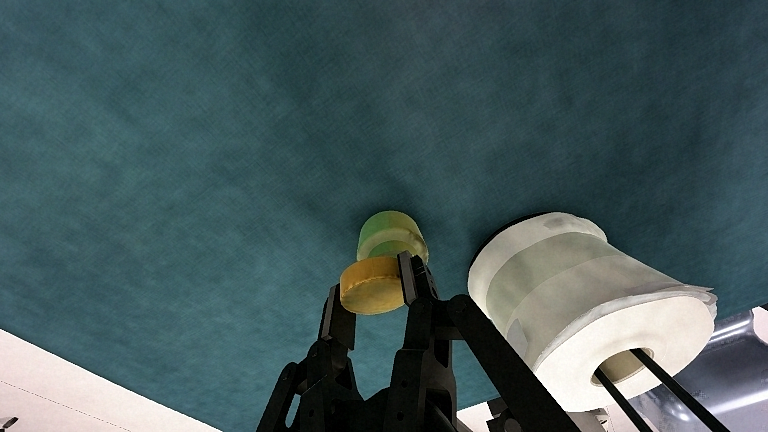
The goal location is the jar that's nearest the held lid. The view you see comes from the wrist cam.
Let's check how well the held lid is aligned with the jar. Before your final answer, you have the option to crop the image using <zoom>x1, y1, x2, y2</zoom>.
<zoom>280, 200, 480, 400</zoom>
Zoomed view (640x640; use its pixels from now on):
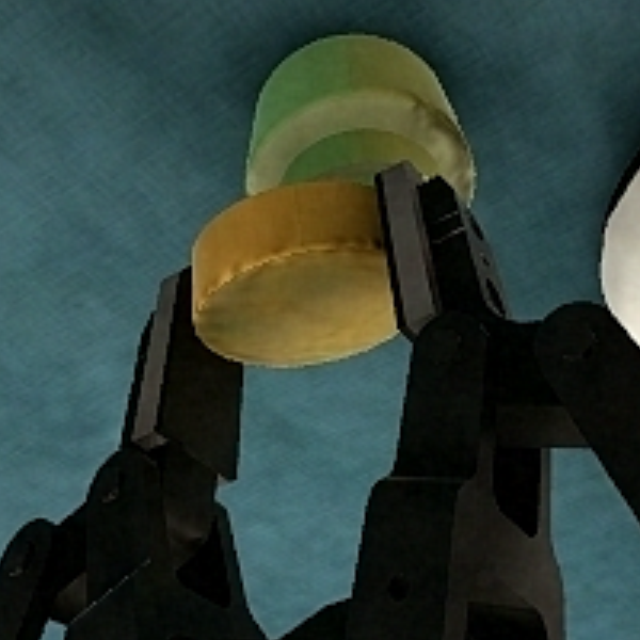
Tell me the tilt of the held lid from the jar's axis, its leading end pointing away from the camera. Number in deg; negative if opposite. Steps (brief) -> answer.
Leading end at [305, 248]
10 mm back along its center line: [311, 291]
If it were straight, that would be at [305, 282]
The difference has a component of 11.3 px farther from the camera
At about 3.75 px/mm, that's 11.3 / 3.75 = 3.0 mm
Its tail end leans asin(3.0 / 10) = 17° that way, so its leading end points closer to the camera
Answer: -17
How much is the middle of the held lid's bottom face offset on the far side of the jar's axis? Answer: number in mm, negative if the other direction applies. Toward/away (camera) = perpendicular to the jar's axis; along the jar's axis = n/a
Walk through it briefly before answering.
Leading end at [305, 248], jar at [367, 236]
Gap along the axis ≈ 11.4 mm
Pushed straight on, it lands at [304, 213]
Its miss has a component of 28.8 px closer to the camera
Scale that way ≈ 3.46 px/mm
Offset = 28.8 / 3.46 = 8.3 mm
Answer: -8.3
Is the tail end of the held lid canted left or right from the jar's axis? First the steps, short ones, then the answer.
Leading end at [305, 248]
10 mm back along its center line: [311, 291]
If it were straight, that would be at [305, 282]
The difference has a component of 4.9 px right
At about 5.0 px/mm, that's 4.9 / 5.0 = 1.0 mm
Its tail end leans asin(1.0 / 10) = 6° that way, so its leading end points left
Answer: right
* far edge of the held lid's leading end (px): [309, 301]
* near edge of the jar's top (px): [362, 161]
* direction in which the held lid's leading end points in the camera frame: [-0.16, -0.68, 0.71]
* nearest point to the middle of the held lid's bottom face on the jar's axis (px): [371, 272]
